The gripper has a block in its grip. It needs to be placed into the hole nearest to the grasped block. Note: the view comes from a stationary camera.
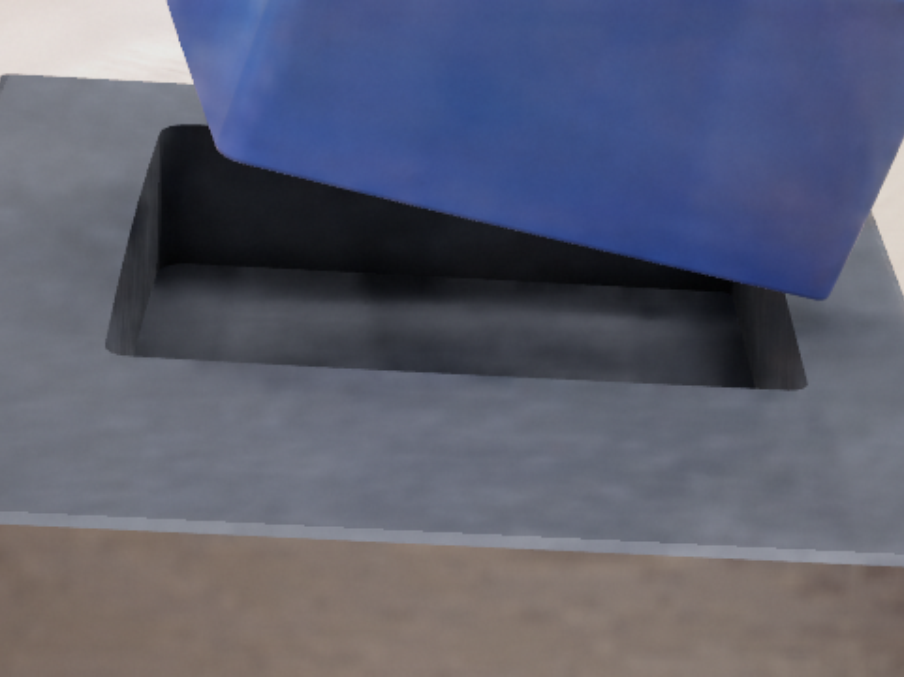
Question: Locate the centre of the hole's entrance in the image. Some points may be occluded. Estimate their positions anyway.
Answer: [456, 245]
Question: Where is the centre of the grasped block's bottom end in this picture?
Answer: [465, 90]
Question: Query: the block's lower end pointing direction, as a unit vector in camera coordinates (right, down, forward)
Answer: [-0.36, 0.84, 0.40]
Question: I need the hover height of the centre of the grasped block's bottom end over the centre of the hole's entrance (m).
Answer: 0.0199 m
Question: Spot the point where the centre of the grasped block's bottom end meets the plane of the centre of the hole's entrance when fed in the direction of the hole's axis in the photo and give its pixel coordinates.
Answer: [456, 243]
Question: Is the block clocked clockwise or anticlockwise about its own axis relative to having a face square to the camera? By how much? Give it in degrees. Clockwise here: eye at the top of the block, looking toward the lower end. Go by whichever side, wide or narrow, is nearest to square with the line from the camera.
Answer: anticlockwise, 21°
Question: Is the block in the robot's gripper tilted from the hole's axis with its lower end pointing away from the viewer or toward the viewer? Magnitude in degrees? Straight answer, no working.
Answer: away, 3°
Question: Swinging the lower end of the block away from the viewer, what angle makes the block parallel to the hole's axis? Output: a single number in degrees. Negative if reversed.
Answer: -3
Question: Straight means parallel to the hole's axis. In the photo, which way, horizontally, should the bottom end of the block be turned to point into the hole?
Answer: Right
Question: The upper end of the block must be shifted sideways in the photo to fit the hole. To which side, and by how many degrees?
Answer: Left, 17°
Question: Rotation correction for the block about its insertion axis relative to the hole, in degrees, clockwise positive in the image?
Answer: +13
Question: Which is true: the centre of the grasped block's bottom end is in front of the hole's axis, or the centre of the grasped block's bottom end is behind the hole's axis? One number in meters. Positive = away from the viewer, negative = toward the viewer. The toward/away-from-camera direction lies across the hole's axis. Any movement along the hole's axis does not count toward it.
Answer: 0.0007
